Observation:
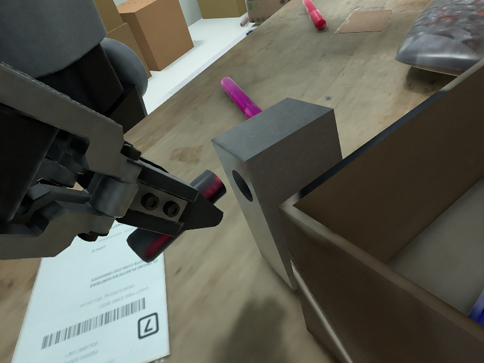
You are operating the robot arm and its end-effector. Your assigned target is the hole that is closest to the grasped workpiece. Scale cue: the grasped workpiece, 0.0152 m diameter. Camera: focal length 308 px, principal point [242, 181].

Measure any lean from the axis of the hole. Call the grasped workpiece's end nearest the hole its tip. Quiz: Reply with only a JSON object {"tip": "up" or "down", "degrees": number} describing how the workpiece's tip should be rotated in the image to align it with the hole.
{"tip": "down", "degrees": 11}

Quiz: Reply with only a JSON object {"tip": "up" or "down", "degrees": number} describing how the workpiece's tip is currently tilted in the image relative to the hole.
{"tip": "up", "degrees": 11}

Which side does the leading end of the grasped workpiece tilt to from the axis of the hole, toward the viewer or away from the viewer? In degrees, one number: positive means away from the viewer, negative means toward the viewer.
10

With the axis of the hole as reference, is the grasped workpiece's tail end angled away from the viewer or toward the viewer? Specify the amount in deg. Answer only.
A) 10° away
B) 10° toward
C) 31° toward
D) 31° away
B

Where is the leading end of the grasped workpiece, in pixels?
[215, 181]

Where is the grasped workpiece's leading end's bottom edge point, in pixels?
[225, 193]

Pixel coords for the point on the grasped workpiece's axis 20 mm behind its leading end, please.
[185, 208]

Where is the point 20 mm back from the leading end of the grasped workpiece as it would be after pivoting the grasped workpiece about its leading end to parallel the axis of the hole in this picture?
[179, 203]

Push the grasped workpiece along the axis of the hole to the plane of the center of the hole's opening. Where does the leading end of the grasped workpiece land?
[231, 172]

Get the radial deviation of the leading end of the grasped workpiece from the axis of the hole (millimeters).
10.1 mm
